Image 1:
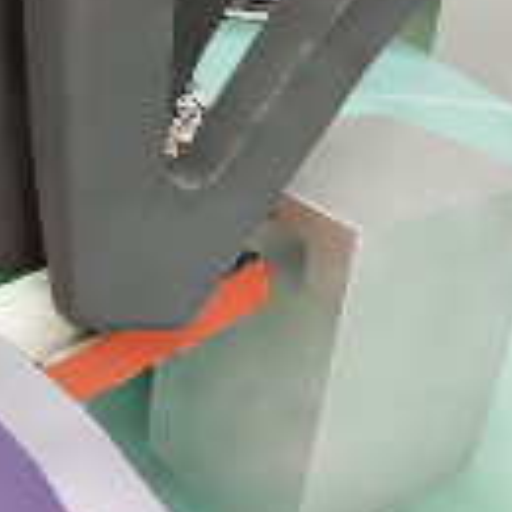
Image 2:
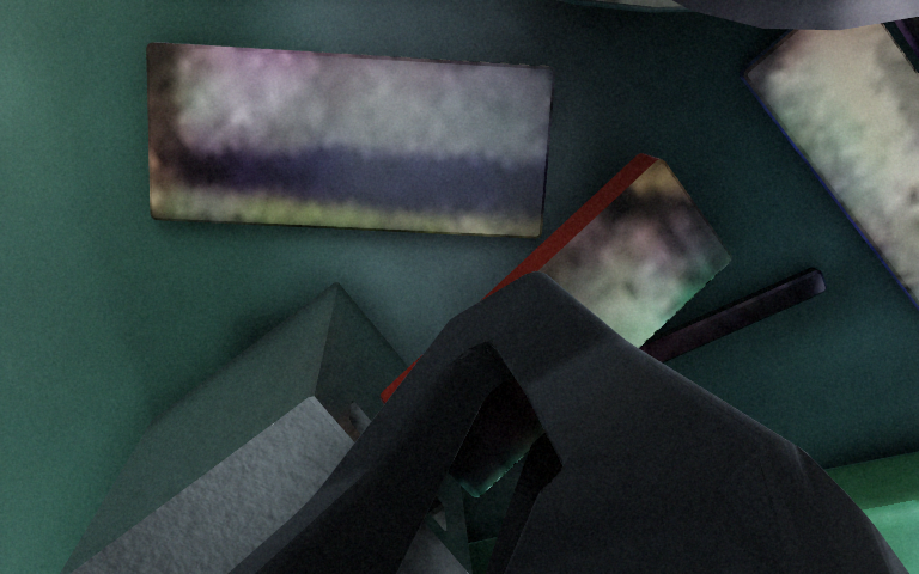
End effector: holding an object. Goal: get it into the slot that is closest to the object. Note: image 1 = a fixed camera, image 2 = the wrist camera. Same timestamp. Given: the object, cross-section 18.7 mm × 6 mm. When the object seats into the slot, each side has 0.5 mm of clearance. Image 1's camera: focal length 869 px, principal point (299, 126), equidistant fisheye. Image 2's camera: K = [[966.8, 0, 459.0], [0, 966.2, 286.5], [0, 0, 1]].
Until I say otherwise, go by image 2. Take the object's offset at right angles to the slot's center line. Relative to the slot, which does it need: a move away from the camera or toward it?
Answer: toward

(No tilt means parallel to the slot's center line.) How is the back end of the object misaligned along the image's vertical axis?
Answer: Tilted up

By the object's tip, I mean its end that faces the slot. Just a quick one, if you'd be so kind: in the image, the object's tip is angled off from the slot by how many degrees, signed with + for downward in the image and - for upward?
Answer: +7°

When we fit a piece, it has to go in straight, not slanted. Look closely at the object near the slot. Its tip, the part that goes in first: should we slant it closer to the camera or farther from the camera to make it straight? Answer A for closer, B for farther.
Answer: B

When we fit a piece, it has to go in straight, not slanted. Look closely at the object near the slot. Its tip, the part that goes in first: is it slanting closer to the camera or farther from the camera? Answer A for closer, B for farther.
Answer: A
